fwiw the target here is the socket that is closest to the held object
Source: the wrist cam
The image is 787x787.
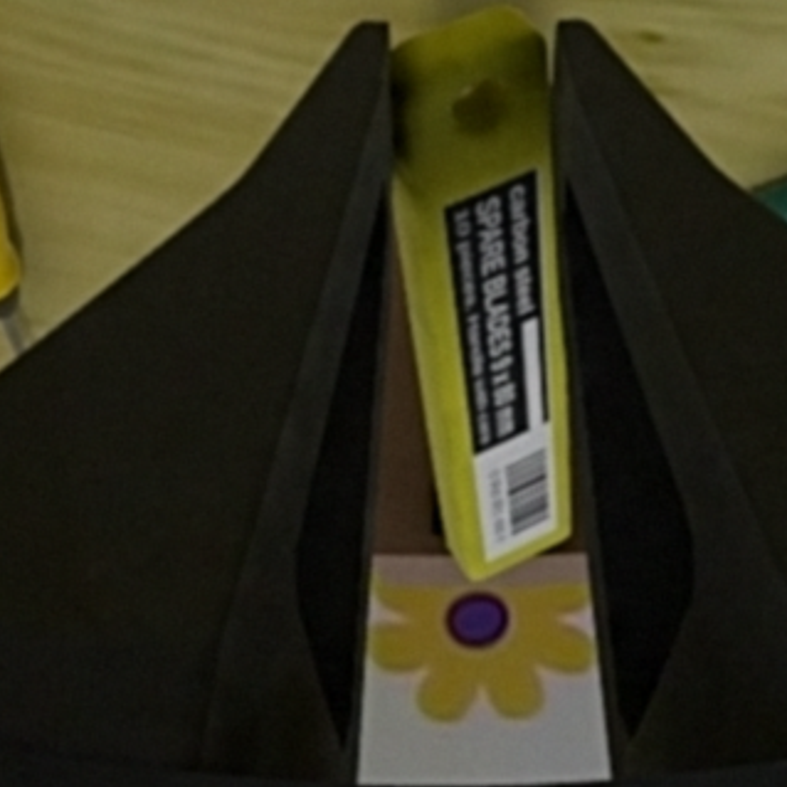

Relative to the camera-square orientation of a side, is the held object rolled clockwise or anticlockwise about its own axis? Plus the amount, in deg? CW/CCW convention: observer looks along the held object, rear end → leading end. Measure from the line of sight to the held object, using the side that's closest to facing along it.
Anticlockwise, 25°
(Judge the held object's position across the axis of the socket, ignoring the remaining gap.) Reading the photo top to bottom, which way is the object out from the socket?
Toward the bottom
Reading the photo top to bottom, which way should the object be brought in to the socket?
Toward the top
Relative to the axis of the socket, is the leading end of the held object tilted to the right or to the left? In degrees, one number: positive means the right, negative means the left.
1
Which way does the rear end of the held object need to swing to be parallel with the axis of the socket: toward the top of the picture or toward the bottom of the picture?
Down
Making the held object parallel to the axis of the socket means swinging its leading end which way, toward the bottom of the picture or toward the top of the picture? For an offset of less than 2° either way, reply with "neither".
Up
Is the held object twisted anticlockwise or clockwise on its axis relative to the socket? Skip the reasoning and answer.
Anticlockwise
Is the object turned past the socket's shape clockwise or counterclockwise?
counterclockwise
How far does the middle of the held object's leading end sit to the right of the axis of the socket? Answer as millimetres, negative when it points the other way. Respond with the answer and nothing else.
4.0
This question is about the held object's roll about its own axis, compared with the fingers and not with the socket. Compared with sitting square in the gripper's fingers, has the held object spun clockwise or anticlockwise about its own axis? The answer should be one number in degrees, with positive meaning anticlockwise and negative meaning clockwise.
27
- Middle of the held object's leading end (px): (509, 542)
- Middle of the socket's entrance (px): (483, 507)
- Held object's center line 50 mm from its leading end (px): (492, 365)
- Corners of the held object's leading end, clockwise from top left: (446, 546), (545, 499), (573, 536), (471, 586)
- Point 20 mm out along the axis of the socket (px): (478, 474)
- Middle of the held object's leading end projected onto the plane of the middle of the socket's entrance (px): (510, 547)
